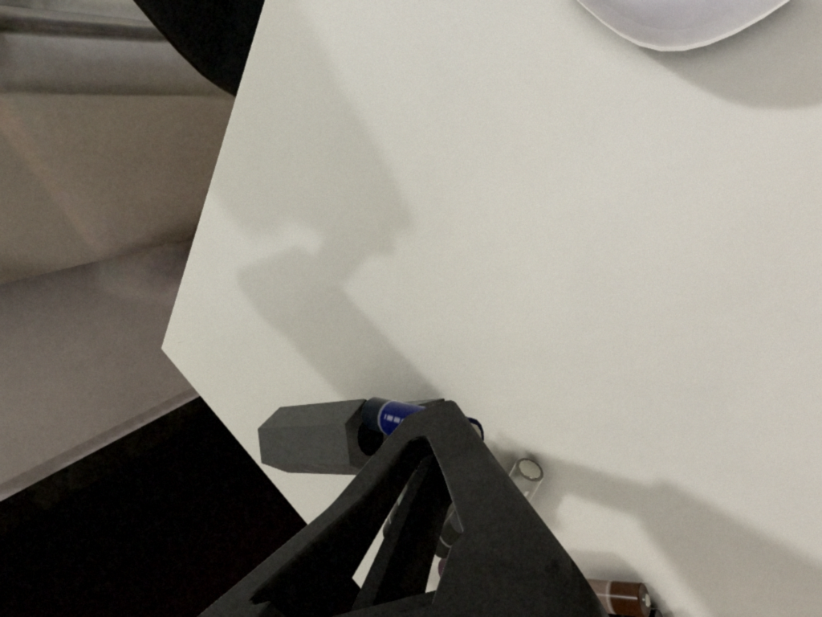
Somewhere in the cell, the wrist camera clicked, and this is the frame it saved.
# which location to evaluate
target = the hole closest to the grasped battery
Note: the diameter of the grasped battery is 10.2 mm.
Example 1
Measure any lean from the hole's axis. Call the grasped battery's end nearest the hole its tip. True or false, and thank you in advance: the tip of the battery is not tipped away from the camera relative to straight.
False

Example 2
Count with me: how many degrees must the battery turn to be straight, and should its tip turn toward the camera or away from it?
14 degrees, toward the camera.

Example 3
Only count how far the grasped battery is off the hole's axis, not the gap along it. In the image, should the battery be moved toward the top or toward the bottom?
Bottom

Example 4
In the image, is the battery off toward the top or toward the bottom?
Top

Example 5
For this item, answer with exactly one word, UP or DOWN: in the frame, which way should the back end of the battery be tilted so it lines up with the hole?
UP

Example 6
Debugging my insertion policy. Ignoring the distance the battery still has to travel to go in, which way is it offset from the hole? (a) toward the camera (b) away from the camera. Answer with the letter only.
a
